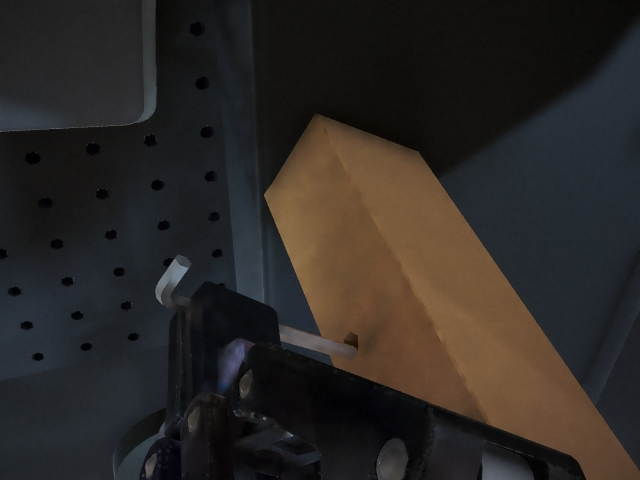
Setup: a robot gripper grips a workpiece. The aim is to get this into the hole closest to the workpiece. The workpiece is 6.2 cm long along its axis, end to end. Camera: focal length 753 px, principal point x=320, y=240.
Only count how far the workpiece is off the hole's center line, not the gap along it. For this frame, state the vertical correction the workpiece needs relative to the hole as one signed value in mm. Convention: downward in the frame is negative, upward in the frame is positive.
+2.5 mm
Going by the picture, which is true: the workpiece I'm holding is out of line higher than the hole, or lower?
lower
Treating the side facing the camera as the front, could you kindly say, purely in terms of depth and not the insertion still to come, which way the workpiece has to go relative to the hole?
Toward the back
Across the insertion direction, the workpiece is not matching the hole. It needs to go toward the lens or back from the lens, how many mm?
Back from the lens, 6.3 mm.
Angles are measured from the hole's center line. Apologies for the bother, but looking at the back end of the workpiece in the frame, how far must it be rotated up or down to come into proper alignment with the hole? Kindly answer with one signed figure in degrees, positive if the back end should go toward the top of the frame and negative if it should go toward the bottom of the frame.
-6°
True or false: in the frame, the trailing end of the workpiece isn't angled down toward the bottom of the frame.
True
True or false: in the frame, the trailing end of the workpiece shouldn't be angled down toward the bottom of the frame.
False
